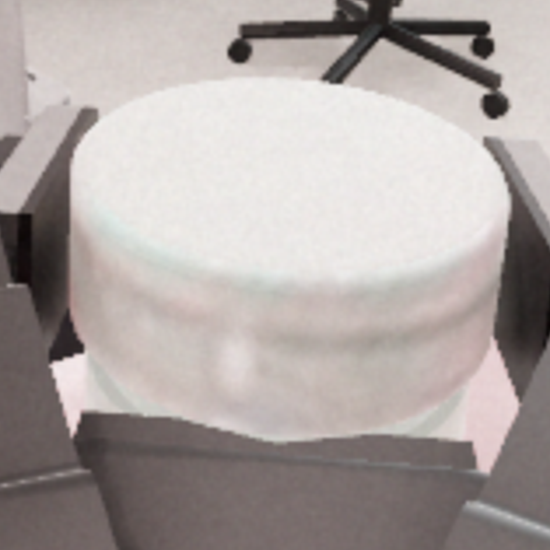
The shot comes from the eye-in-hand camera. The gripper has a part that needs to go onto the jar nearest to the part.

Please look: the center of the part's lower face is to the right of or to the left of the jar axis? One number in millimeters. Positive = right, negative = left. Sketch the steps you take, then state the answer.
Lower end at [280, 292], jar at [278, 332]
Gap along the axis ≈ 5.5 mm
Pushed straight on, it lands at [278, 328]
Its miss has a component of 0.3 px left
Scale that way ≈ 7.45 px/mm
Offset = 0.3 / 7.45 = 0.0 mm
=> 0.0
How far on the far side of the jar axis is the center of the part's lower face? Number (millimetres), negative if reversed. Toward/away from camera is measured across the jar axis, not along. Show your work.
Lower end at [280, 292], jar at [278, 332]
Gap along the axis ≈ 5.5 mm
Pushed straight on, it lands at [278, 328]
Its miss has a component of 3.4 px to the far side
Scale that way ≈ 4.4 px/mm
Offset = 3.4 / 4.4 = 0.8 mm
=> 0.8
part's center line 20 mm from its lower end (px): [290, 156]
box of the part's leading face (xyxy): [69, 194, 491, 438]
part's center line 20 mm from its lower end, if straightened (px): [288, 155]
